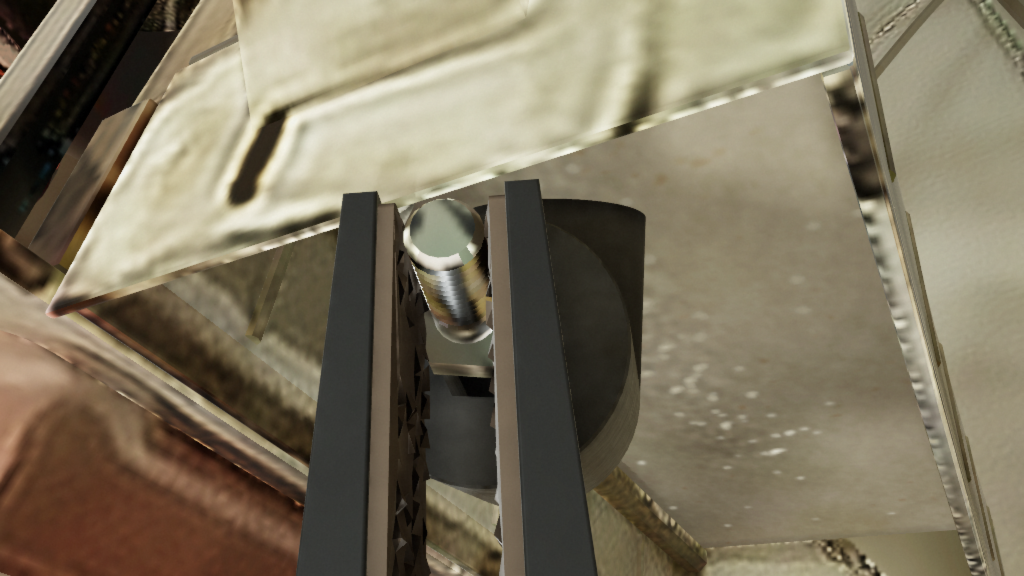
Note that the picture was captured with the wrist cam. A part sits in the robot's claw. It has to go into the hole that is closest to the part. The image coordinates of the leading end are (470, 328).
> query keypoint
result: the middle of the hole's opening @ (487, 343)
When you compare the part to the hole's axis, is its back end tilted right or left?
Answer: Right

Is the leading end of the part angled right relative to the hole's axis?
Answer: No

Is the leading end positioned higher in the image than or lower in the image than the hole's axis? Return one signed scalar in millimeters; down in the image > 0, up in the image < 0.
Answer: -0.2

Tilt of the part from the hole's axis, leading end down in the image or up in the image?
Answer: Down

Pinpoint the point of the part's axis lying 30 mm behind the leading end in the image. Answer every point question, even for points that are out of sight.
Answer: (445, 240)

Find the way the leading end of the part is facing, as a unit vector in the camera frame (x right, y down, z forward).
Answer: [0.06, 0.40, 0.92]

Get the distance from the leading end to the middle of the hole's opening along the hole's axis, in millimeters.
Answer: 8.1 mm

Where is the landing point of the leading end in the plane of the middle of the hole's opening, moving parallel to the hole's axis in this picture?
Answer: (481, 341)

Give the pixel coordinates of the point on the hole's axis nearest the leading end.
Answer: (476, 329)

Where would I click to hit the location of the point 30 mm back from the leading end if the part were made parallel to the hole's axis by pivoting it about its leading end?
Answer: (416, 259)

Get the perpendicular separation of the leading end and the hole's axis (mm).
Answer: 1.0 mm
